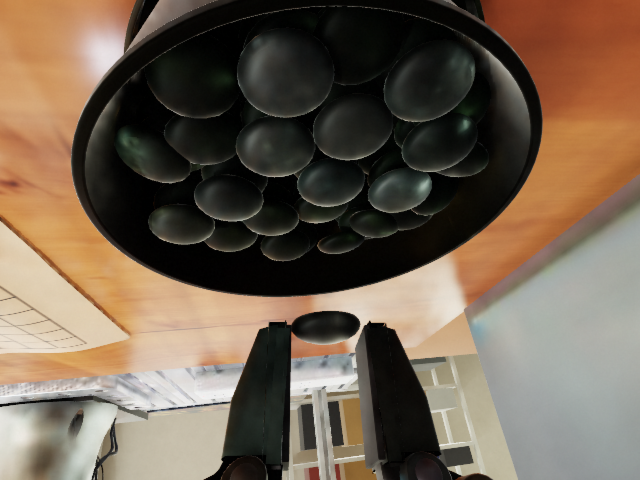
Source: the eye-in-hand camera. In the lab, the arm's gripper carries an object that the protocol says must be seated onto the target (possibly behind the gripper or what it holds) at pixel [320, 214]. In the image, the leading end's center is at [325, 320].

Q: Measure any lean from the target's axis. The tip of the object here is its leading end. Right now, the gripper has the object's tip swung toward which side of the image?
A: Right
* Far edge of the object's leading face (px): [327, 330]
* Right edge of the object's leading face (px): [359, 318]
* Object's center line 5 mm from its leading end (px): [326, 336]
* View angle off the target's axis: 56°
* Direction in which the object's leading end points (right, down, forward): [-0.05, -0.87, 0.50]
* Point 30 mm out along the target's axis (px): [331, 290]
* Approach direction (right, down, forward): [-0.11, -0.86, 0.50]
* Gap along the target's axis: 40.4 mm
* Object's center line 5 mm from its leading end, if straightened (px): [327, 336]
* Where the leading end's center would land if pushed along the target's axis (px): [311, 212]
